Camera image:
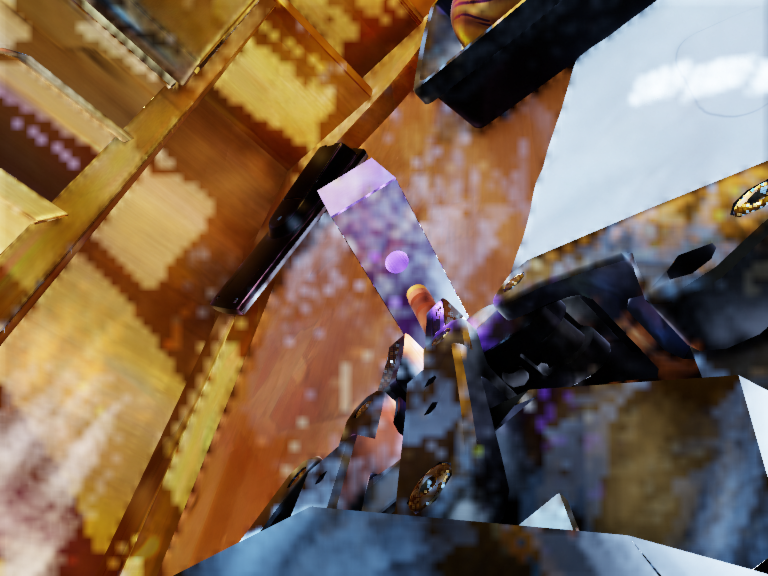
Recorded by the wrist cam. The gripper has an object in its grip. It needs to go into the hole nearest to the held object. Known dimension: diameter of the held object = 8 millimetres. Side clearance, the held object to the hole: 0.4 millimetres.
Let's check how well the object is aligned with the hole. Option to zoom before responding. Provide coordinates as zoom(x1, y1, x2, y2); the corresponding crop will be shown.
zoom(360, 210, 460, 310)
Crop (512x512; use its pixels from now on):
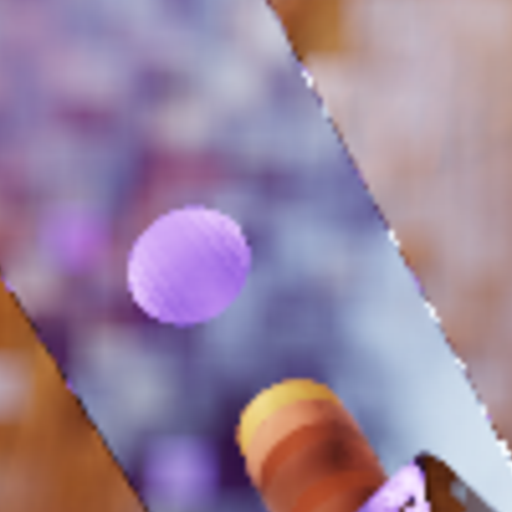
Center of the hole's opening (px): (189, 266)
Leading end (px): (290, 425)
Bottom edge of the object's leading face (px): (286, 471)
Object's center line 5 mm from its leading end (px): (312, 464)
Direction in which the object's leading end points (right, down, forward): [-0.24, -0.52, 0.82]
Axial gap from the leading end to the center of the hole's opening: 13.6 mm
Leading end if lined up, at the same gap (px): (241, 338)
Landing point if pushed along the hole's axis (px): (236, 349)
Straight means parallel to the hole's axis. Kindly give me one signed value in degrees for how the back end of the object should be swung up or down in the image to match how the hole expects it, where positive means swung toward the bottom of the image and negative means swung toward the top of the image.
-8.2°
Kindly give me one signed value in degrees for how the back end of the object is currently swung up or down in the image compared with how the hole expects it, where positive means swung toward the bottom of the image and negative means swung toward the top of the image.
+8.2°
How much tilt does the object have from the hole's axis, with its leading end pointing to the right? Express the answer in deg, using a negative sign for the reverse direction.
-0.6
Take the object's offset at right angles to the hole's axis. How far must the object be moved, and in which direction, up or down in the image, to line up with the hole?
6.8 mm up
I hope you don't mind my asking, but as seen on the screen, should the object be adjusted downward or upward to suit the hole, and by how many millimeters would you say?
Upward, 6.8 mm
